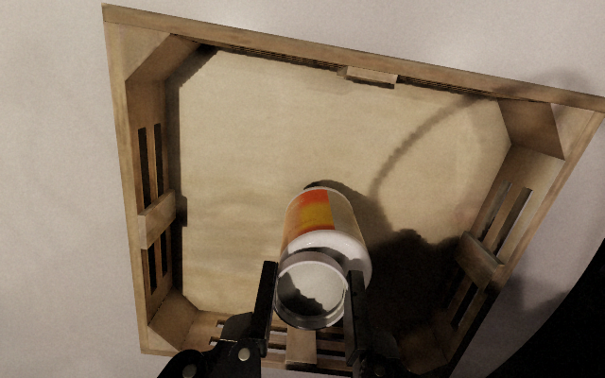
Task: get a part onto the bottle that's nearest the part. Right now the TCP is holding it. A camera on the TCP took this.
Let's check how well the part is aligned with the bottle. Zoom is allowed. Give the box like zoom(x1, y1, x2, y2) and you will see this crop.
zoom(220, 140, 430, 350)
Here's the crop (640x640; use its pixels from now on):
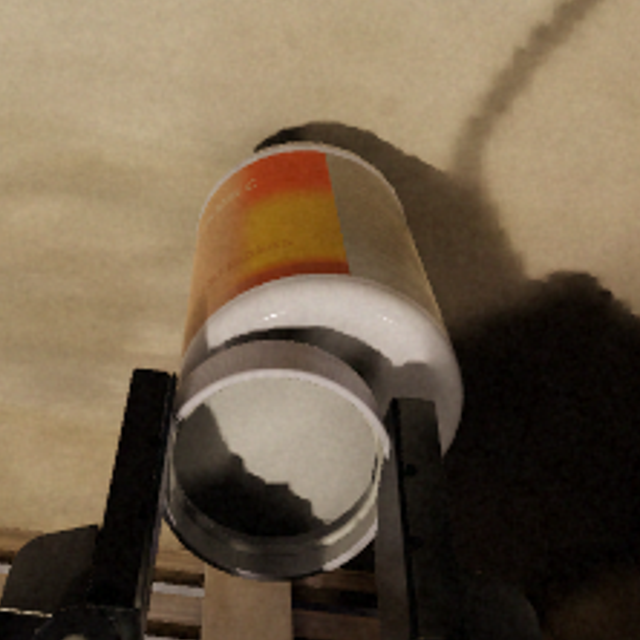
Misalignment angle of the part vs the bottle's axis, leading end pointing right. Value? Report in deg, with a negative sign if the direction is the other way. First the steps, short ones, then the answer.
Leading end at (273, 439)
10 mm back along its center line: (274, 474)
If it were straight, that would be at (274, 482)
The difference has a component of 0.6 px right
At about 5.99 px/mm, that's 0.6 / 5.99 = 0.1 mm
Its back end leans asin(0.1 / 10) = 1° that way, so its leading end points left
So: -1
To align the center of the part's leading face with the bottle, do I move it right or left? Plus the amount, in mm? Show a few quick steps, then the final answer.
Leading end at (273, 439), bottle at (321, 419)
Gap along the axis ≈ 7.7 mm
Pushed straight on, it lands at (272, 409)
Its miss has a component of 47.8 px left
Scale that way ≈ 5.32 px/mm
Offset = 47.8 / 5.32 = 9.0 mm
So: 9.0 mm right
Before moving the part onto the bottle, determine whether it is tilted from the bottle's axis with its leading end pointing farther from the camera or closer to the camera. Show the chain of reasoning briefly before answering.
Leading end at (273, 439)
10 mm back along its center line: (274, 474)
If it were straight, that would be at (274, 482)
The difference has a component of 7.5 px closer to the camera
At about 4.56 px/mm, that's 7.5 / 4.56 = 1.6 mm
Its back end leans asin(1.6 / 10) = 9° that way, so its leading end points farther from the camera
So: farther
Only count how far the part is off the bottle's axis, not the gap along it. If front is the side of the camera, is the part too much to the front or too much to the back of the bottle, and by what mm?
Too much to the front, 3.0 mm.
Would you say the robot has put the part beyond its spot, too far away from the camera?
No
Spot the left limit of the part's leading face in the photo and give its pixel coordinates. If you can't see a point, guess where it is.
(163, 447)
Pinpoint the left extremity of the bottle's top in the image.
(184, 428)
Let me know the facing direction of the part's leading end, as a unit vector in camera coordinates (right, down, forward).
[0.00, -0.23, 0.97]
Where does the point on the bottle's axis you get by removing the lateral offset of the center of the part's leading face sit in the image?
(324, 449)
